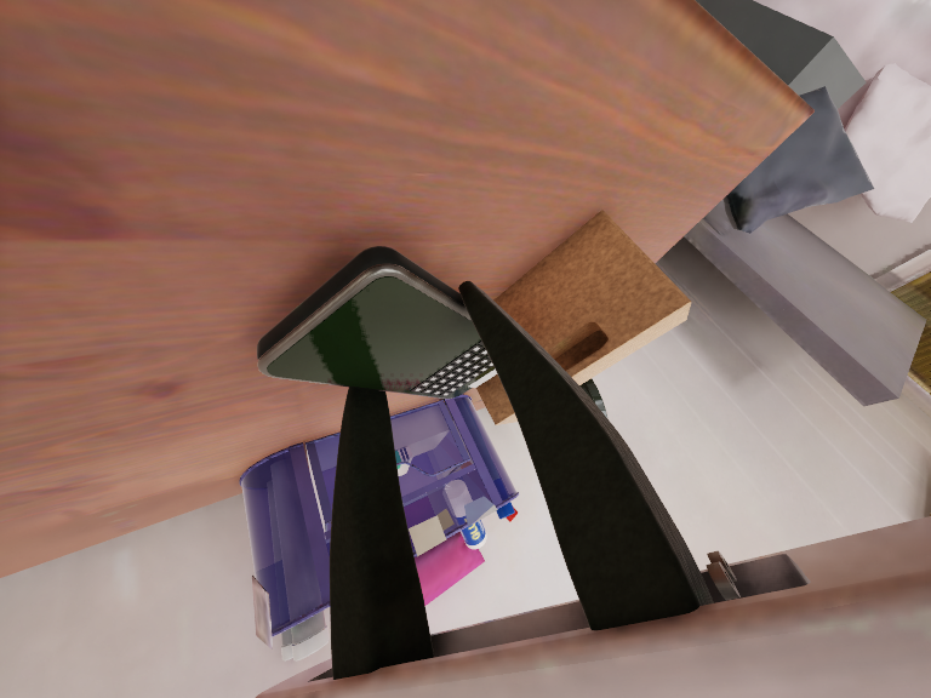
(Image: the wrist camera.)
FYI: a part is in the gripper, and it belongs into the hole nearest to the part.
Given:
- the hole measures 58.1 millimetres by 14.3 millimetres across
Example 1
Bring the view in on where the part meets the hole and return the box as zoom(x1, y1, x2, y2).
zoom(180, 20, 690, 530)
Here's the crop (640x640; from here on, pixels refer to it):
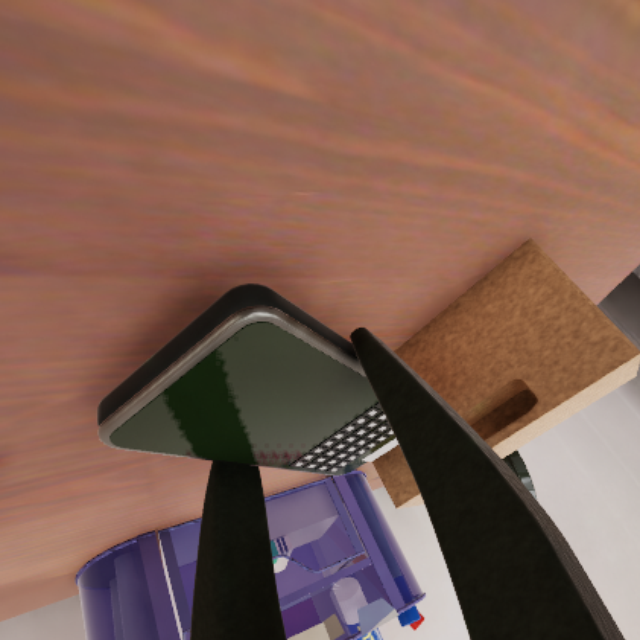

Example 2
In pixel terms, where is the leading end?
[387, 438]

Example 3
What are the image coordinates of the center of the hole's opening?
[468, 430]

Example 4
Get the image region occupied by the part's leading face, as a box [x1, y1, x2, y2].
[346, 402, 433, 470]

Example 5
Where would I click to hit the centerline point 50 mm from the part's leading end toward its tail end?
[310, 414]

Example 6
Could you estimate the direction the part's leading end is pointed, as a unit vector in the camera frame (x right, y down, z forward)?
[0.58, 0.21, 0.78]

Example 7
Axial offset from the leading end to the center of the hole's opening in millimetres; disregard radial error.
9.5 mm

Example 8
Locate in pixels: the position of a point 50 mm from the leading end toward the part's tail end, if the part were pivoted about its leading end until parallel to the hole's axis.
[316, 427]

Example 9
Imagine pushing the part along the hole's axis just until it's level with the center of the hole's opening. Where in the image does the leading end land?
[397, 440]

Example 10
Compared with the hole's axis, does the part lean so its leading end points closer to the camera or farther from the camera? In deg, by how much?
Closer, 5°

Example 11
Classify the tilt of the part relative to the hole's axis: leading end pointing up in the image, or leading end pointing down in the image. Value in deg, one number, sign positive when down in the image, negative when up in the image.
4

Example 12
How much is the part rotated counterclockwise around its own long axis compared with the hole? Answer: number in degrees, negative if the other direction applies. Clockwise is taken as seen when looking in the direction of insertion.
-3

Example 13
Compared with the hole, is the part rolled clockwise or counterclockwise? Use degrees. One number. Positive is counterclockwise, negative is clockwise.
-3

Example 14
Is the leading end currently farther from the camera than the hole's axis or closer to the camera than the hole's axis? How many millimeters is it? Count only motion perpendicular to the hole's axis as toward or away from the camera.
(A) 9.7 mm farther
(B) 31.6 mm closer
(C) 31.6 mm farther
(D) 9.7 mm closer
C

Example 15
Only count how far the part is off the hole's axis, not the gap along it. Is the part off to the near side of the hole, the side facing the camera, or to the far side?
far
